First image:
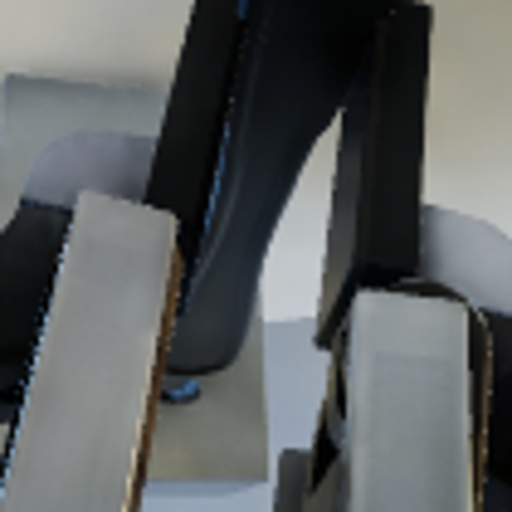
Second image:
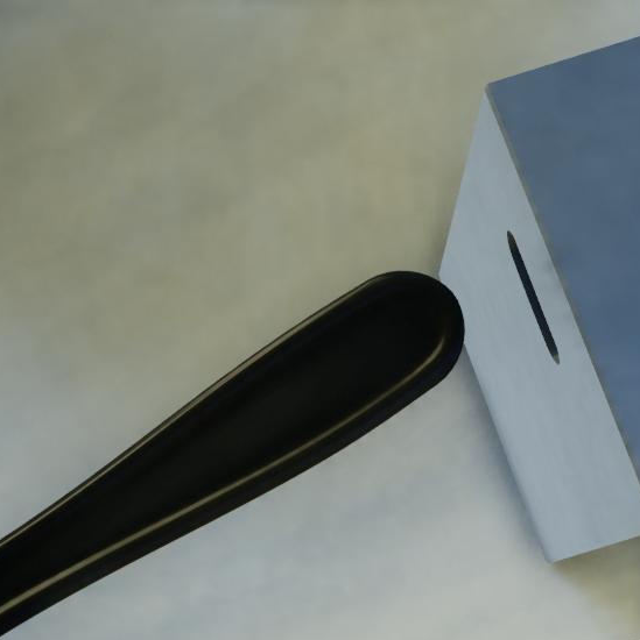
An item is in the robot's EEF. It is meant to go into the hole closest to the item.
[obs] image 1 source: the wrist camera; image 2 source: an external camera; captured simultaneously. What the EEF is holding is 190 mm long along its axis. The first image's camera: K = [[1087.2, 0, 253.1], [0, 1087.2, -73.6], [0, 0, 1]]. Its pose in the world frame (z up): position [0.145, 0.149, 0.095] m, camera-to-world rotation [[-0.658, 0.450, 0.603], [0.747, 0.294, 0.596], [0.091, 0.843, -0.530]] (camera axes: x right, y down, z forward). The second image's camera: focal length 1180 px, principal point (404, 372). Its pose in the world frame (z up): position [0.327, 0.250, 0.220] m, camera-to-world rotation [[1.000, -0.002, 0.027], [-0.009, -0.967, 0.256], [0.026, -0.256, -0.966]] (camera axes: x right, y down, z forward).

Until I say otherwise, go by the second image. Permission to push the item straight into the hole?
No. Swing the item's rear end 15 degrees up in the image and 2 degrees towards the camera, pivoting on its leading end. Shift the item 3.9 mm down in the image and 2.6 mm towards the camera. Then push it straight in.
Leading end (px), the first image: (189, 371)
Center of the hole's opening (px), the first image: (154, 388)
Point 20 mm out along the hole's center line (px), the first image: (184, 369)
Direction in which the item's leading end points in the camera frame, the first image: [-0.13, 0.62, 0.77]
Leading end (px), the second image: (454, 296)
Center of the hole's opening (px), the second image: (532, 297)
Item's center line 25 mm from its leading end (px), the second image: (316, 387)
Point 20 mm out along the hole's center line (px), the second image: (407, 339)
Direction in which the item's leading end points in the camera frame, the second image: [0.83, -0.55, 0.06]
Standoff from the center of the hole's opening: 10.8 mm
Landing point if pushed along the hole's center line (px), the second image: (520, 274)
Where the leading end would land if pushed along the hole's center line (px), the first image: (173, 381)

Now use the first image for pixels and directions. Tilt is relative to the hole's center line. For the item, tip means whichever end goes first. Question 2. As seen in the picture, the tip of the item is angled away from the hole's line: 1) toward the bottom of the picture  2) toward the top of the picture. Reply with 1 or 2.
1
